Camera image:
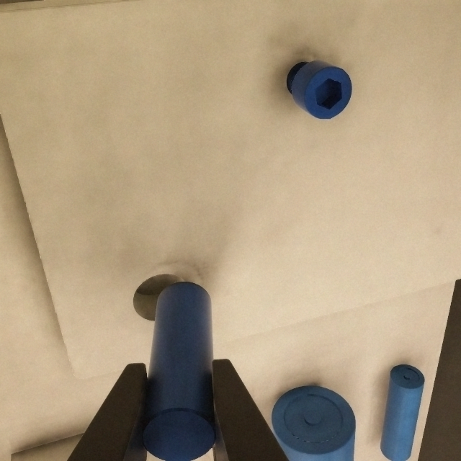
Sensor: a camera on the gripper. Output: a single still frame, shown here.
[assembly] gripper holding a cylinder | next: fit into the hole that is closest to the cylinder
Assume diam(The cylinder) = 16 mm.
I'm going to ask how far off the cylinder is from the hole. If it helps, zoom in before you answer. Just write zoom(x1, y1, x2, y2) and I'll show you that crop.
zoom(110, 220, 340, 450)
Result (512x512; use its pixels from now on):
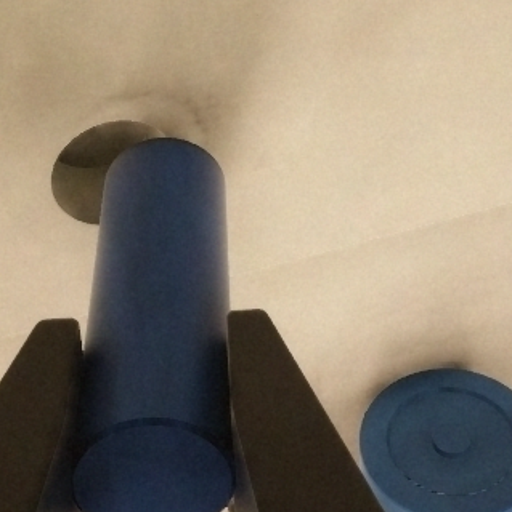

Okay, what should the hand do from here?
Swing the cylinder's rear end 14 degrees right and 7 degrees to the far side, pivoting on its leading end. Move the cylinder 0.0056 m left and 0.0016 m to the near side. Then slide it straight in.

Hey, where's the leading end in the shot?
(165, 186)

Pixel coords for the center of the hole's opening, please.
(114, 174)

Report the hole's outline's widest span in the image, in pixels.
127 px

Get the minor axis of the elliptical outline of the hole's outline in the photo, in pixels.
98 px

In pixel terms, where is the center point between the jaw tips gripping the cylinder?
(142, 346)

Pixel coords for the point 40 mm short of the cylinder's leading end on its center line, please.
(155, 410)

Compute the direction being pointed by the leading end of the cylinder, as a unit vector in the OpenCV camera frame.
[-0.05, -0.44, 0.89]

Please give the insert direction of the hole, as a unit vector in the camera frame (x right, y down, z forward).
[-0.31, -0.47, 0.82]

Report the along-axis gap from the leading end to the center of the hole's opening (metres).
0.0043 m

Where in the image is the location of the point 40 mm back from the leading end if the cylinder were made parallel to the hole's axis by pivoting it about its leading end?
(258, 411)

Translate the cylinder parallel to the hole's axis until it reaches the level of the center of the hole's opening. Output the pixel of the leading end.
(157, 167)

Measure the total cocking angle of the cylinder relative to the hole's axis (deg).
15 degrees
